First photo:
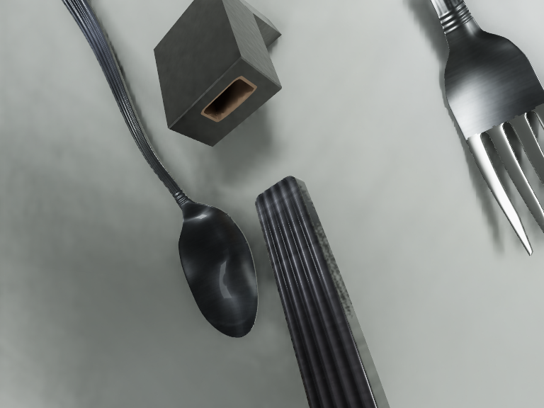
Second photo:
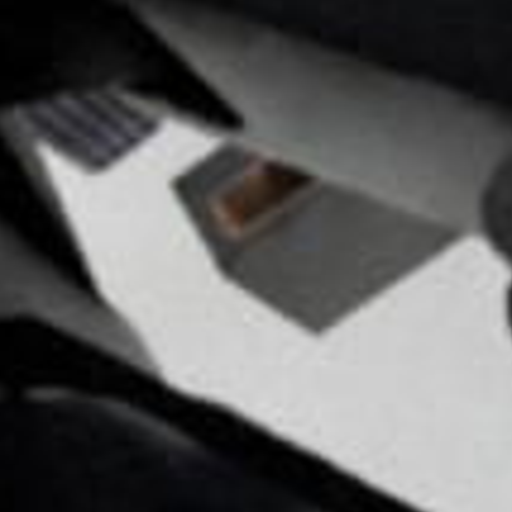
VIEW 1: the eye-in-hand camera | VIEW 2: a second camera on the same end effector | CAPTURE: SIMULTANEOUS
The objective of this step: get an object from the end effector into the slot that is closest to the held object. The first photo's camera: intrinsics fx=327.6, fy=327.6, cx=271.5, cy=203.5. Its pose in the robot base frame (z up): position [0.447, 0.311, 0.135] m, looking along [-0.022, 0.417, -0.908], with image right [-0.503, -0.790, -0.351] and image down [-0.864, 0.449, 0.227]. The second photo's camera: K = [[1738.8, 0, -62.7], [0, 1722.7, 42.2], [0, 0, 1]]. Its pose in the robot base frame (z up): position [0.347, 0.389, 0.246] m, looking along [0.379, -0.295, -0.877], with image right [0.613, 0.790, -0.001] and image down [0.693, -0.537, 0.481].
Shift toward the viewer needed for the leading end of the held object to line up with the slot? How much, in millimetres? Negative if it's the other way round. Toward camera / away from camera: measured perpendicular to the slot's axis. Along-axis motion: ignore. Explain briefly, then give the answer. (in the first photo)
The first photo: leading end at (277, 188), slot at (228, 100)
The second photo: leading end at (124, 138), slot at (268, 185)
Let g be the gap along the axis, d the offset away from the first photo's camera, and s the offset to the right in the first photo
s ≈ 5.0 mm
In the first photo it looks 20.1 mm out along the axis: 0.73 g + 0.69 d - 0.03 s = 20.1
In the second photo it looks 6.4 mm across the axis (down is positive): -0.76 d + 0.65 s = 6.4
Solving: g = 31.7 mm, d = -4.1 mm
Answer: -4.1

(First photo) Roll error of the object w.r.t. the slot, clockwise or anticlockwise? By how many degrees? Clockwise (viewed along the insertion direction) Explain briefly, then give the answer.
Across its leading end, its midline runs from (258, 200) to (298, 174)
Matched to the slot, that would run from (258, 200) to (298, 175)
So it's rolled about 1° anticlockwise
Answer: 1° anticlockwise

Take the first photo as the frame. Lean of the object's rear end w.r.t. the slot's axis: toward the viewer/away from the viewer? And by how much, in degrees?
1° away
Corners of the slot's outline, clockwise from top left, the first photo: (202, 111), (238, 77), (255, 89), (220, 121)
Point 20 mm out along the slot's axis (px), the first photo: (246, 160)
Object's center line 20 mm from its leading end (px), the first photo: (305, 276)
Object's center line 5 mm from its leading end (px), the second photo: (105, 123)
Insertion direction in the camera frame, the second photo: [0.54, 0.38, 0.75]
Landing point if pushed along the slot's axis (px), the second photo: (232, 217)
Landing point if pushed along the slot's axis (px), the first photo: (243, 84)
